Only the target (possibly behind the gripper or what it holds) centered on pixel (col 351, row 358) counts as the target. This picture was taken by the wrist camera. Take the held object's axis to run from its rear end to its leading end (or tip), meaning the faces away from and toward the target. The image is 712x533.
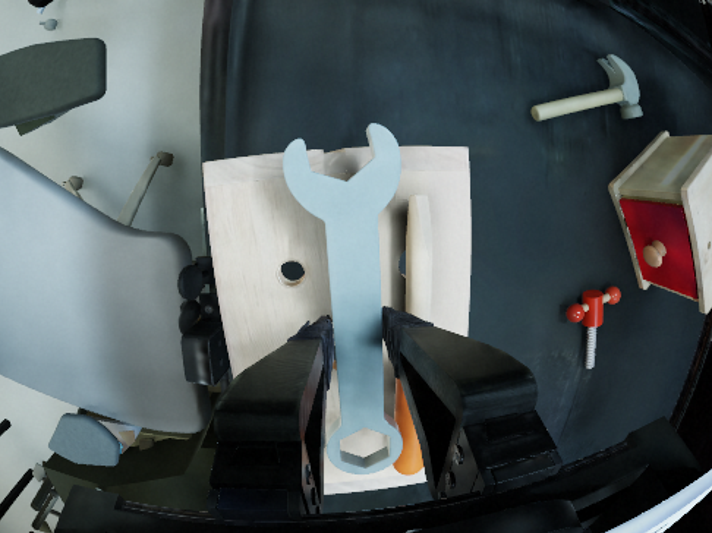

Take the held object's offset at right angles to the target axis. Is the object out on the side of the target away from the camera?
No
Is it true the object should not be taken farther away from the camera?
No
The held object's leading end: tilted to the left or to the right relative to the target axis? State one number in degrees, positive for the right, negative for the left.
2
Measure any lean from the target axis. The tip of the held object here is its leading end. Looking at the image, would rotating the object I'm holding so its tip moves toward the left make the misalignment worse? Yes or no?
No
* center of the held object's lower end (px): (358, 325)
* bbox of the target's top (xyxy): [200, 146, 469, 497]
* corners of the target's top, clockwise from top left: (200, 162), (469, 146), (451, 477), (264, 497)
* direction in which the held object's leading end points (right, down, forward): [-0.05, -0.25, 0.97]
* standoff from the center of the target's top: 20.9 mm
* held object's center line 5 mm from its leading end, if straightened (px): (359, 329)
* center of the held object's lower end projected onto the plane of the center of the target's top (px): (353, 309)
